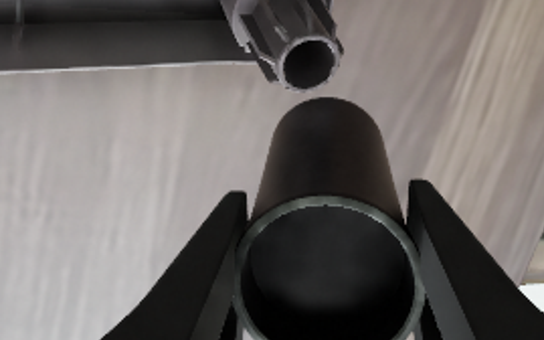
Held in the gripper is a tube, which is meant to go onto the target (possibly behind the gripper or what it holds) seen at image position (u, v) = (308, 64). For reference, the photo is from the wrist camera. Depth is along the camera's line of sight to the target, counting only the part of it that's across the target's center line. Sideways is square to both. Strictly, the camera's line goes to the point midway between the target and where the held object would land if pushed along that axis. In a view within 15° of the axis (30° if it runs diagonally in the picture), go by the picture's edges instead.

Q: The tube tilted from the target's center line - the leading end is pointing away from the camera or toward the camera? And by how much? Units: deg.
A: Away, 19 degrees

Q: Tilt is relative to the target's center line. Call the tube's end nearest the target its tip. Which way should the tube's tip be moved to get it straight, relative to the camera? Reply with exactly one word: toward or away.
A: toward

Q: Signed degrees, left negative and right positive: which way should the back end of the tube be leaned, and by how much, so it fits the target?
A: +13°

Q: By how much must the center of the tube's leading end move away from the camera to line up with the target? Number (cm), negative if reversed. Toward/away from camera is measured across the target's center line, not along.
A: -1.1

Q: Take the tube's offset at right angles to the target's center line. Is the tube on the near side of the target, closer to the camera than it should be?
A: No
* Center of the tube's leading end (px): (327, 147)
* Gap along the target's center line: 1.1 cm
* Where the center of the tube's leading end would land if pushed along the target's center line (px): (309, 113)
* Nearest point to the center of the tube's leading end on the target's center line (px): (327, 94)
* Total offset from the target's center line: 1.2 cm
